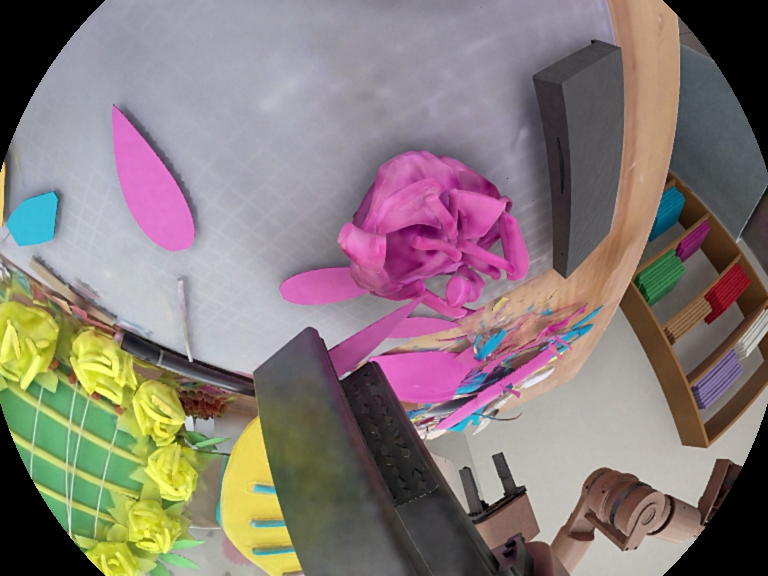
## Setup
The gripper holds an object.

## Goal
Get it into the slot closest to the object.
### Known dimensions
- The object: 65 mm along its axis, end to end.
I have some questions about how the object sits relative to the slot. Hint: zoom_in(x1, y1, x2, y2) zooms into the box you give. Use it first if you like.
zoom_in(240, 50, 620, 430)
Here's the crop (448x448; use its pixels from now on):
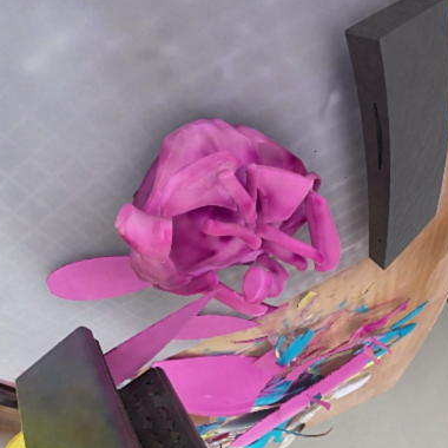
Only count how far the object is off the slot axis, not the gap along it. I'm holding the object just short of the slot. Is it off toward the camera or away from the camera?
It's off toward the camera.
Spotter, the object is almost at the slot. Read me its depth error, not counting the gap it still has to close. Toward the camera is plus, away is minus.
+2.3 mm
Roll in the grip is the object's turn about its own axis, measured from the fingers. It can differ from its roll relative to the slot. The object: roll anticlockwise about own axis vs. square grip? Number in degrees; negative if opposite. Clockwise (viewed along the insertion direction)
-14
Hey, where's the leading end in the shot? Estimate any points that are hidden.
[220, 287]
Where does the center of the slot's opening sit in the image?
[379, 139]
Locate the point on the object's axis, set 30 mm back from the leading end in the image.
[130, 357]
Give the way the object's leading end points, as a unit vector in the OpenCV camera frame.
[0.77, -0.63, -0.14]
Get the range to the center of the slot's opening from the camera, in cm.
10.6 cm
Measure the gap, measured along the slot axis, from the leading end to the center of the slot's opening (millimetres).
65.2 mm
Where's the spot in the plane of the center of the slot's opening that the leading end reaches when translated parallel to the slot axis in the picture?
[388, 142]
